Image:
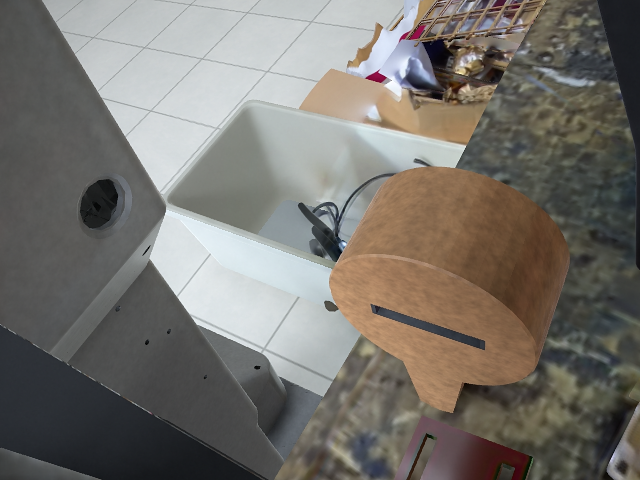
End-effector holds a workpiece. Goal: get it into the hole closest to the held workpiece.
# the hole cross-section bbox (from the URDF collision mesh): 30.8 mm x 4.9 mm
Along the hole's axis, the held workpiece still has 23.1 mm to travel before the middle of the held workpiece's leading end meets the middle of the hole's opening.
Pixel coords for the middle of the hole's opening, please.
x=425, y=326

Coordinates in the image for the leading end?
x=475, y=437

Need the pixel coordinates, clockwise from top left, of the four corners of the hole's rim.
x=374, y=305, x=480, y=339, x=480, y=348, x=376, y=314

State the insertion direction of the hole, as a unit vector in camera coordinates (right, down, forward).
[0.45, -0.75, 0.48]

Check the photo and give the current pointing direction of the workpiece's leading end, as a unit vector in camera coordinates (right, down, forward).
[0.46, -0.75, 0.47]

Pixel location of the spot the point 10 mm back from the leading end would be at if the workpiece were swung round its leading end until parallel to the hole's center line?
x=461, y=474

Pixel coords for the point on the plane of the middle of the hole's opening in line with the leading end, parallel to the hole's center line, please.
x=503, y=359

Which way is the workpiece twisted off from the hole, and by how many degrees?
Counterclockwise, 6°

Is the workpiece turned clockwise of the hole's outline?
No.

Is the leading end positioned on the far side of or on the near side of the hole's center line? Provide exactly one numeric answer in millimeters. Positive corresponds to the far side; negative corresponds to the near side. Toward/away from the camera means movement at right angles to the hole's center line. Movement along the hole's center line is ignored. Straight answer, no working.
0

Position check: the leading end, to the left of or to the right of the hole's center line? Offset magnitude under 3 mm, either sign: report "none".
right

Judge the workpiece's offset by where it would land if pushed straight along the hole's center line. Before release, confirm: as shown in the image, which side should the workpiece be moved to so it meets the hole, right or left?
Left
